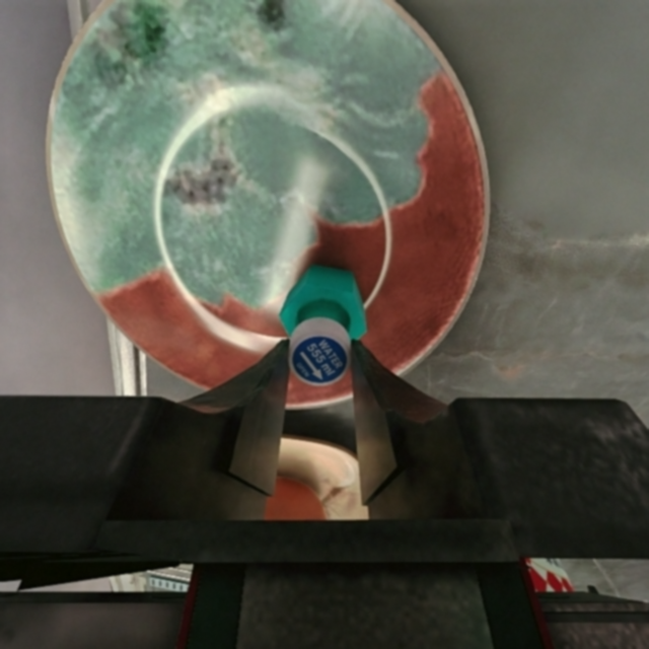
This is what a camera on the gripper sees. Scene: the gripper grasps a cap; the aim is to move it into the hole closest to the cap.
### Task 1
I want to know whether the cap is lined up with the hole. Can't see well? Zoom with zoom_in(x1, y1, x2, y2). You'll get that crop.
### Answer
zoom_in(260, 280, 380, 400)
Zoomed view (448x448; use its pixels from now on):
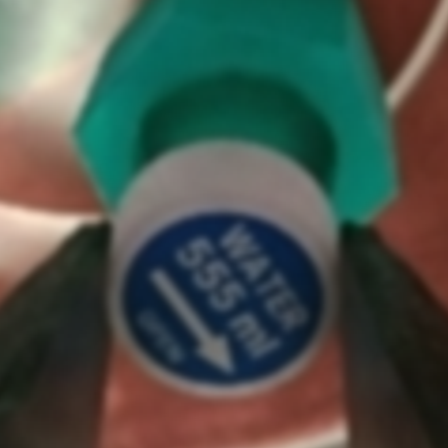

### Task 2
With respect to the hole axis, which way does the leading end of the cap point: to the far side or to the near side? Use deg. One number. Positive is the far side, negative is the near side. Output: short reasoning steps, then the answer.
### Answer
If it were straight, the cap would be seen about 35° from end-on
It's seen about 29° from end-on
Its rear end leans 35 - 29 = 6° to the near side, so its leading end points to the far side
So: 6

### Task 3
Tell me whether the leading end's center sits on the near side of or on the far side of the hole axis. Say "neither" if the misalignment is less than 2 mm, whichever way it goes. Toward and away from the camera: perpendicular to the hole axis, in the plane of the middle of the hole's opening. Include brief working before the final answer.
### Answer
Leading end at [224, 244], hole at [234, 164]
Gap along the axis ≈ 18.4 mm
Pushed straight in, it lands at [234, 173]
Its miss has a component of 8.8 px to the far side
Scale that way ≈ 5.8 px/mm
Offset = 8.8 / 5.8 = 1.5 mm
So: neither
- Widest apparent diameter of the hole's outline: 208 px
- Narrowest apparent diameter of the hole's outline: 179 px
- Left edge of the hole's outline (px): [131, 149]
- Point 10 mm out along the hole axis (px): [228, 200]
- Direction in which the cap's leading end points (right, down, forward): [0.00, -0.41, 0.91]
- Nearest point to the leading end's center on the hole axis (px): [223, 234]
